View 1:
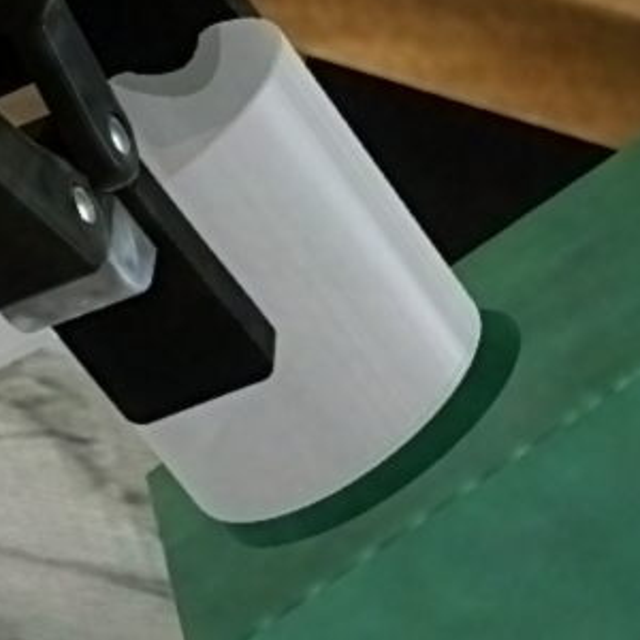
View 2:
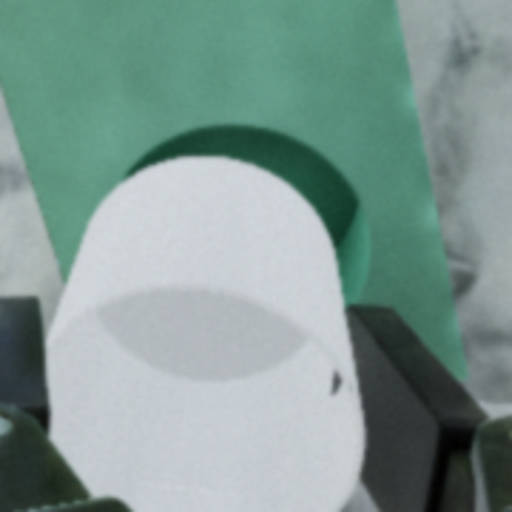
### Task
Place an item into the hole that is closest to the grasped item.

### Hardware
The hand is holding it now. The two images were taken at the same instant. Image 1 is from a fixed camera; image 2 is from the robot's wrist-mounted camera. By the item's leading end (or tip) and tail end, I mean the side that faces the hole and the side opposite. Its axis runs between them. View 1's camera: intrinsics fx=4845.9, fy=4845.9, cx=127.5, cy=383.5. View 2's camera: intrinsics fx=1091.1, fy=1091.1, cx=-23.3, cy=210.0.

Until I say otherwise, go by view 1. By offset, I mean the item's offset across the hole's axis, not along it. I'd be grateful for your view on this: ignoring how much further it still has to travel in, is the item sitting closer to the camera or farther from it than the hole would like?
farther

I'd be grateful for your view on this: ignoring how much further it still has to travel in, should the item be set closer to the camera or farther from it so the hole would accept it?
closer

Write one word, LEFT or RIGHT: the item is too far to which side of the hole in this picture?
LEFT

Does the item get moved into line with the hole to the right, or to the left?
right

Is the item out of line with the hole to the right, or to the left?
left

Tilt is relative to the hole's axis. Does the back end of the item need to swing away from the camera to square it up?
Yes

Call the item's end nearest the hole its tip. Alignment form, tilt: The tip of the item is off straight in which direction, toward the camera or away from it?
The tip is off straight by 2° away from the camera.

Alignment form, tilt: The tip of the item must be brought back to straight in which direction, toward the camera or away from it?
The tip must be brought back 2° toward the camera.
